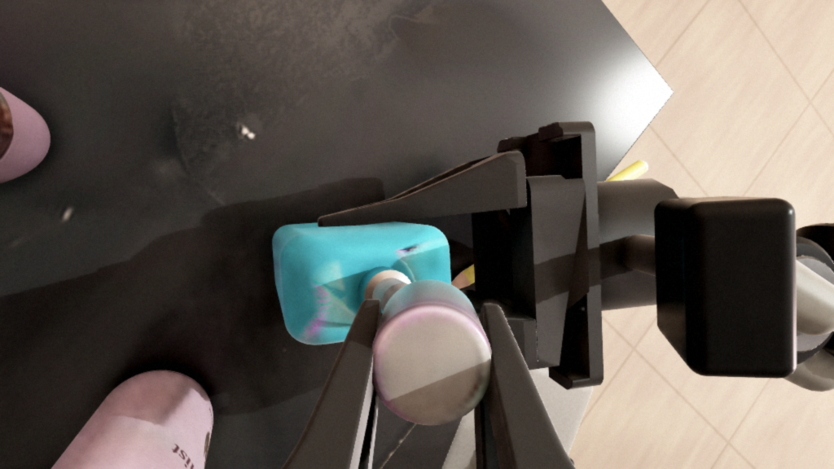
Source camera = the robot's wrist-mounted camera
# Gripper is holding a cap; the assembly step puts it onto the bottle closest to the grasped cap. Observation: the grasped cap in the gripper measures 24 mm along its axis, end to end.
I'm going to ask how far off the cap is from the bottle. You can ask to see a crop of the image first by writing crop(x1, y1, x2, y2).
crop(350, 240, 570, 460)
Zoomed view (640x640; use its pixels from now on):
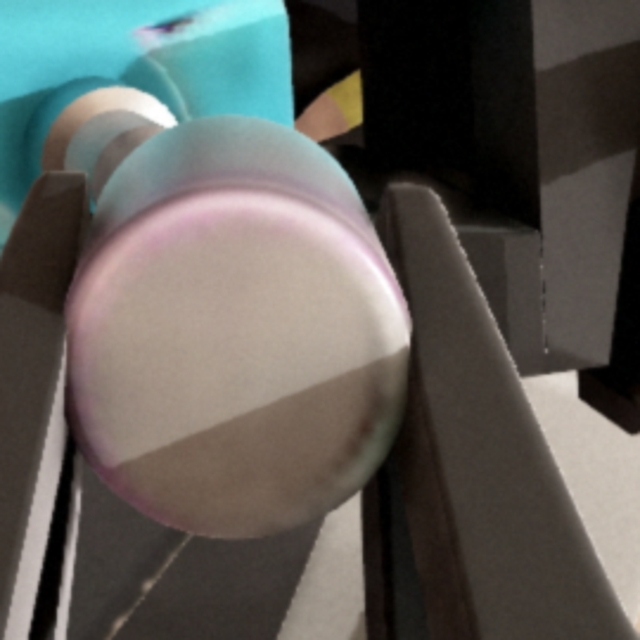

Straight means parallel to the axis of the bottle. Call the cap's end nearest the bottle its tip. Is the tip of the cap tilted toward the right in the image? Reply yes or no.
yes

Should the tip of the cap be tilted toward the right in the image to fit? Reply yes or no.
no

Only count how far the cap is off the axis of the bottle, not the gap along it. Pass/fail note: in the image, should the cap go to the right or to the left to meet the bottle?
To the left

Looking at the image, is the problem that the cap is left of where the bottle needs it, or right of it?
It's right of it.

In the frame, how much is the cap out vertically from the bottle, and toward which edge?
1.9 mm, toward the bottom edge

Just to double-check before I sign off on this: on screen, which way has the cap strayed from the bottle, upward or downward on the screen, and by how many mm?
Downward, 1.9 mm

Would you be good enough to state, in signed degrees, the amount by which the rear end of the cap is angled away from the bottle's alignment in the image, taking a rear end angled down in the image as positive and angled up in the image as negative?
+2°

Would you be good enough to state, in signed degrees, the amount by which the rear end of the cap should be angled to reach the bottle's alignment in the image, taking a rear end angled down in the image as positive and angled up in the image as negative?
-2°

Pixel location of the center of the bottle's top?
[147, 182]

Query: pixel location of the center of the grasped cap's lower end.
[229, 255]

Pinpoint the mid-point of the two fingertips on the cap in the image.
[231, 216]

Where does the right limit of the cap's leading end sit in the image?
[372, 257]

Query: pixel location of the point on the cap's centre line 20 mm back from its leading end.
[234, 346]

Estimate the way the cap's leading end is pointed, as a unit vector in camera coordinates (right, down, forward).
[0.01, -0.09, 1.00]

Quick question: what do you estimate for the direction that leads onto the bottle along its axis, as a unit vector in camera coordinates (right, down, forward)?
[-0.31, -0.06, 0.95]

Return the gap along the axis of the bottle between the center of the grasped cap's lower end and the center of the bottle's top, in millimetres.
19.3 mm

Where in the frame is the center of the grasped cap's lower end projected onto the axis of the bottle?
[219, 231]

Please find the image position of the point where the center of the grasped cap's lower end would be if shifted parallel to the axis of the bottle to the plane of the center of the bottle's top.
[156, 204]

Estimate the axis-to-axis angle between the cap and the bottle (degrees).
18 degrees

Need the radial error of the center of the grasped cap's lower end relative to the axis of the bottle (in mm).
2.1 mm
